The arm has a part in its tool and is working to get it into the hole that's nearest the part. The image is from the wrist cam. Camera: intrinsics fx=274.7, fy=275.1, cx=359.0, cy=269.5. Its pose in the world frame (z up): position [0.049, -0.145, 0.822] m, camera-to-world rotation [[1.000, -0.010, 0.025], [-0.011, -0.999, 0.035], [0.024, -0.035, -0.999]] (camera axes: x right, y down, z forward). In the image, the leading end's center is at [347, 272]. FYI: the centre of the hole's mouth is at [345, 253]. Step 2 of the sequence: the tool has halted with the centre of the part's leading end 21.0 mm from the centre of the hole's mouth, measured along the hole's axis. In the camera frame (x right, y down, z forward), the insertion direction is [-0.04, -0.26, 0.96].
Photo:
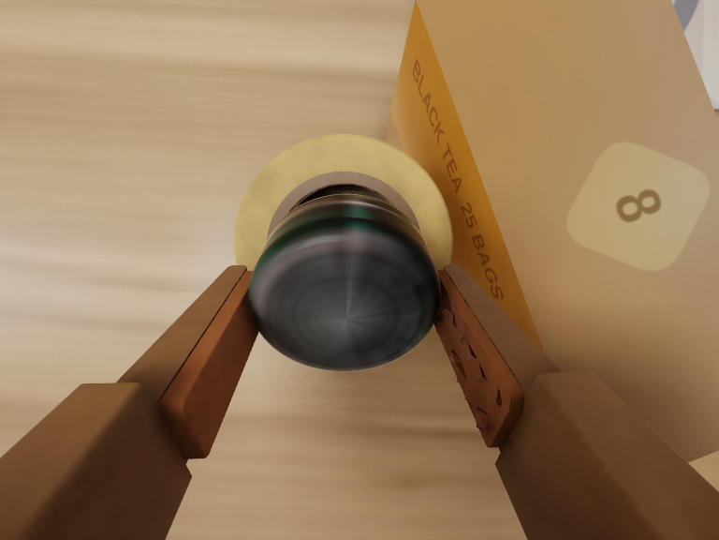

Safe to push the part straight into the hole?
Not yet. Swing the part's back end 20° up in the image, pivoting on its leading end. Then guide it straight in.
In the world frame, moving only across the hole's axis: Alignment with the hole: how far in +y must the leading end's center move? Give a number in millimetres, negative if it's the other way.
0.5
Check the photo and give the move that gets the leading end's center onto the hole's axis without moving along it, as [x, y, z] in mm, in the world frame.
[-0.6, 0.5, 0.2]
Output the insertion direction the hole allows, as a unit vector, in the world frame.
[-0.02, 0.30, -0.95]
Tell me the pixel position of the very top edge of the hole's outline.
[344, 183]
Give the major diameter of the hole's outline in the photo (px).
135
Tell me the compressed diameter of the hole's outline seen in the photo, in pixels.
132
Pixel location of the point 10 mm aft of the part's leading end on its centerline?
[347, 298]
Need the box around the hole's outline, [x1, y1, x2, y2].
[277, 183, 411, 315]
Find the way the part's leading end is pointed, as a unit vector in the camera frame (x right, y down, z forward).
[-0.04, -0.57, 0.82]
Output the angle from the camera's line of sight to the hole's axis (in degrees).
12
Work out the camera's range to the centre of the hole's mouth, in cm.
9.0 cm
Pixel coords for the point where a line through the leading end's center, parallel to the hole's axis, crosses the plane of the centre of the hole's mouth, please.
[347, 255]
